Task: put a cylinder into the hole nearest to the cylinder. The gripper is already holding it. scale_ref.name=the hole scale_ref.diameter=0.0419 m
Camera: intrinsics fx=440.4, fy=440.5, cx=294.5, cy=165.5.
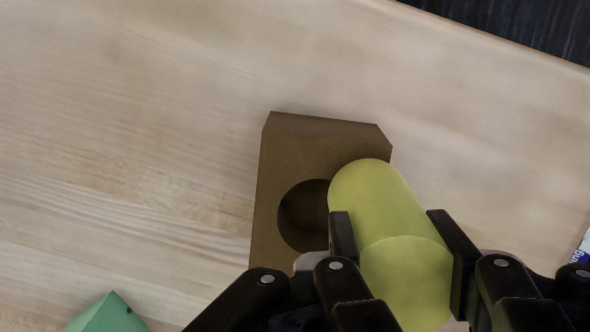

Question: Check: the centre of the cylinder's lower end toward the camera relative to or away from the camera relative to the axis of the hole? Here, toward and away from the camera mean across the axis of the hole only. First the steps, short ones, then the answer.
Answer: Leading end at (366, 196), hole at (318, 219)
Gap along the axis ≈ 3.3 mm
Pushed straight in, it lands at (366, 194)
Its miss has a component of 15.6 px toward the camera
Scale that way ≈ 1.91 px/mm
Offset = 15.6 / 1.91 = 8.2 mm
Answer: Toward
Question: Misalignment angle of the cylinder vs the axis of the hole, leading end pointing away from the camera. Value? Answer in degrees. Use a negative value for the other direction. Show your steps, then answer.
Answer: Leading end at (366, 196)
50 mm back along its center line: (385, 249)
If it were straight, that would be at (384, 247)
The difference has a component of 2.1 px away from the camera
At about 2.45 px/mm, that's 2.1 / 2.45 = 0.9 mm
Its back end leans asin(0.9 / 50) = 1° that way, so its leading end points toward the camera
Answer: -1
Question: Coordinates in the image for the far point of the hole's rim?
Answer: (326, 256)
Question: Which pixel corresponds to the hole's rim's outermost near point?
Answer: (310, 179)
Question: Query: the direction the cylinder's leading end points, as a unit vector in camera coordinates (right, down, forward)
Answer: [0.02, -0.31, 0.95]
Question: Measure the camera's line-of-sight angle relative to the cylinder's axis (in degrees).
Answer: 24 degrees
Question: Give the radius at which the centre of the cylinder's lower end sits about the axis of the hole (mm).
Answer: 26.1 mm
